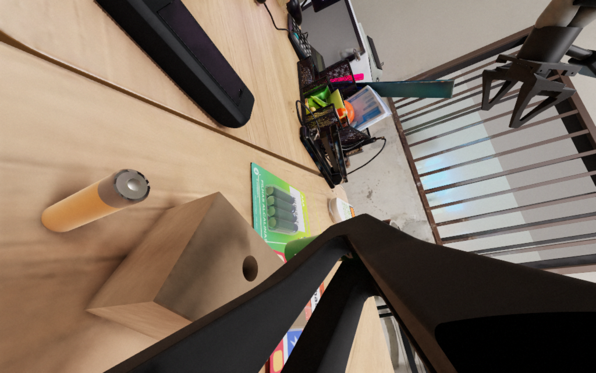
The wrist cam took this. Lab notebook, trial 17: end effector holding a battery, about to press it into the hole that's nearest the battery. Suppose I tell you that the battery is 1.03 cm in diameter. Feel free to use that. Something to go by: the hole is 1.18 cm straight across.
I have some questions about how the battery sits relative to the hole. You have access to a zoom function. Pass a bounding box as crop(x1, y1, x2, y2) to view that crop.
crop(190, 190, 320, 320)
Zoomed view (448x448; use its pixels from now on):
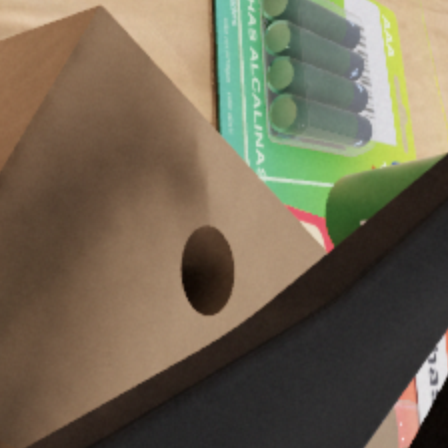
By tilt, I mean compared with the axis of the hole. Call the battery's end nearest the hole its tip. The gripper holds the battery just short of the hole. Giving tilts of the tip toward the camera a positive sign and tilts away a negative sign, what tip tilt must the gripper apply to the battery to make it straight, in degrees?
+18°
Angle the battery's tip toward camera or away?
toward
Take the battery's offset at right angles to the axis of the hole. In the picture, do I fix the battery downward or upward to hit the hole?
Fix it downward in the picture.
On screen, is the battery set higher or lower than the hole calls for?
higher
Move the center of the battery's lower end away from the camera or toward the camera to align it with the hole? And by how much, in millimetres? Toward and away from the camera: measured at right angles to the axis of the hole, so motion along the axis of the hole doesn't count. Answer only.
away, 5.3 mm
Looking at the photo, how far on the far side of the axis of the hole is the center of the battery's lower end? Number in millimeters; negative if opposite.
-5.3
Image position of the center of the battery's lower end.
(353, 218)
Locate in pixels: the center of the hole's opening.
(209, 269)
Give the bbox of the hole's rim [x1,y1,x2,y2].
[181, 225, 234, 315]
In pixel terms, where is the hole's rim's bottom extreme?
(213, 315)
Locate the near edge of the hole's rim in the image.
(181, 275)
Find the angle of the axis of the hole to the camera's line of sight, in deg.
52°
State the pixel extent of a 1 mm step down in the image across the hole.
7.6
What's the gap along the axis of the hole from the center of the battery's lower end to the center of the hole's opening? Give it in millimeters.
26.3 mm
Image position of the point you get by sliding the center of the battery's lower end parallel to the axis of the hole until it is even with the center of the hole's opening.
(182, 249)
